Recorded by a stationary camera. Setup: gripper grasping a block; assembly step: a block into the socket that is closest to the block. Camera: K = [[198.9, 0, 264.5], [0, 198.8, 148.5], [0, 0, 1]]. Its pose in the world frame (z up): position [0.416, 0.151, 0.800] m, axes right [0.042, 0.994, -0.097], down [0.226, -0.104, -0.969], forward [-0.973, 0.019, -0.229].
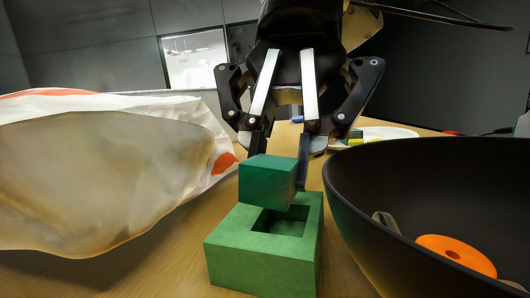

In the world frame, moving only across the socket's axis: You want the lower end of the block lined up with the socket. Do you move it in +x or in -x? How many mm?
-x, 1 mm
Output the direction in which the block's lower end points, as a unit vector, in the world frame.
[0.04, -0.16, -0.99]
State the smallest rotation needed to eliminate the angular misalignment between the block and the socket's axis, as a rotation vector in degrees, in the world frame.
[9, 2, 0]
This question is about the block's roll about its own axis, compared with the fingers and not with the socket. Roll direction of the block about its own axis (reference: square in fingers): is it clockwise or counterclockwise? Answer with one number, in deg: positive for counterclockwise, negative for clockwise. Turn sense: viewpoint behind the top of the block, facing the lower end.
-3
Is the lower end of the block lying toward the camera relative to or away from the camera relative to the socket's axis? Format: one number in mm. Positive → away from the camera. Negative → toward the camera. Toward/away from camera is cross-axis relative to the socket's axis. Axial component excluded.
-2
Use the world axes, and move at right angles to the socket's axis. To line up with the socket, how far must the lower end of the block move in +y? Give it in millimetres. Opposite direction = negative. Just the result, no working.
+7
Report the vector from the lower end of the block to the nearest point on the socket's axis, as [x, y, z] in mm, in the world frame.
[-1.3, 7.0, 0.0]
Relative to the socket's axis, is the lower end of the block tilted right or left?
Left
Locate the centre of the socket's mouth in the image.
[282, 217]
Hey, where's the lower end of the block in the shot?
[270, 196]
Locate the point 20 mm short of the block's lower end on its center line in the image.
[272, 167]
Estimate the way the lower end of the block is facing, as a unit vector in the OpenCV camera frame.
[-0.06, 0.98, 0.18]
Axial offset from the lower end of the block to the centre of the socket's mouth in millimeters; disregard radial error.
17 mm
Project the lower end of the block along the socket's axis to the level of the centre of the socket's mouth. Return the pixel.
[272, 219]
